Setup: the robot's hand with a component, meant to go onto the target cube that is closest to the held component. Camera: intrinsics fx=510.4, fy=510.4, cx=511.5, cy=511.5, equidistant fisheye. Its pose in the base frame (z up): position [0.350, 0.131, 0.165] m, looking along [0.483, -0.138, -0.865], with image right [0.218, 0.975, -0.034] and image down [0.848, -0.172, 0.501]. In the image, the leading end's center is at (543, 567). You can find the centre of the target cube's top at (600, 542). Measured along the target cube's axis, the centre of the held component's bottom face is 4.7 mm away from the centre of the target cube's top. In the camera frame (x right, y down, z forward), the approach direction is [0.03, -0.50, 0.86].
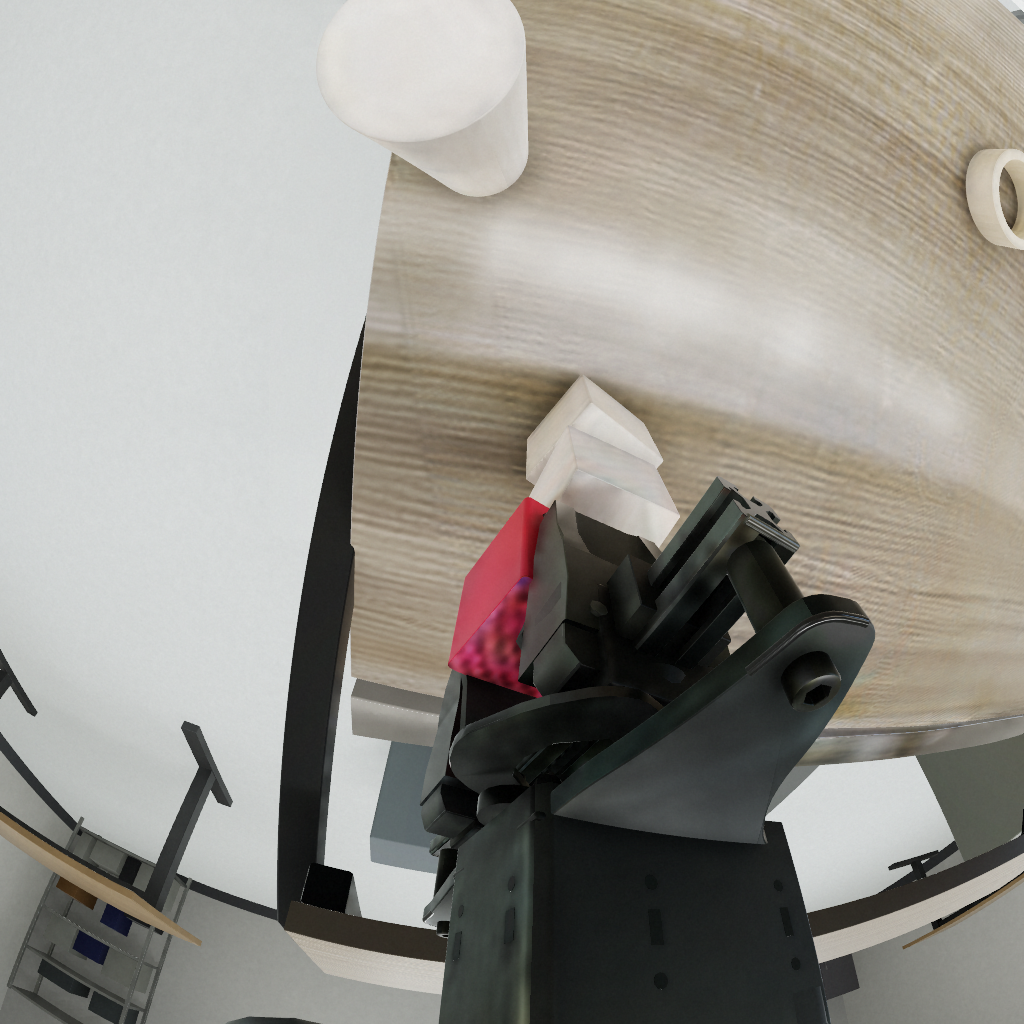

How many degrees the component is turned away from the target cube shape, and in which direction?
8° clockwise

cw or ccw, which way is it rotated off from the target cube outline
cw

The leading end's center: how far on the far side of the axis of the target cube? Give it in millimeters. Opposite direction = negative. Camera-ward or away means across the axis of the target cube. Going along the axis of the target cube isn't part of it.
+2.1

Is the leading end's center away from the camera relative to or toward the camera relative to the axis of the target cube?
away

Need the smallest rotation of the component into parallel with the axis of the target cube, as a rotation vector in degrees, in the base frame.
[0, 0, 0]

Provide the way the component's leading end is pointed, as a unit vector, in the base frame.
[0.00, 0.00, -1.00]

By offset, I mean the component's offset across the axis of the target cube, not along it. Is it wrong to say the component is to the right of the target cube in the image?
Yes

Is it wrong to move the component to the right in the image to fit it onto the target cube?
No

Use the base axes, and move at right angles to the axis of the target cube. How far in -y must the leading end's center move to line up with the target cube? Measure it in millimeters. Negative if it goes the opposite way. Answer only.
-14.5

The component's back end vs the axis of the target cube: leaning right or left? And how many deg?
0°

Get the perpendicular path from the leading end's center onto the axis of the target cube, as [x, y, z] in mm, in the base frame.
[-1.2, 14.5, 0.0]

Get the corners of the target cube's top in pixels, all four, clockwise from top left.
(576, 468), (682, 517), (620, 604), (520, 566)

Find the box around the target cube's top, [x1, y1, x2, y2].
[520, 468, 682, 604]

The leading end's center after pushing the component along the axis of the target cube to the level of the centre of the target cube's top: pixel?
(543, 556)
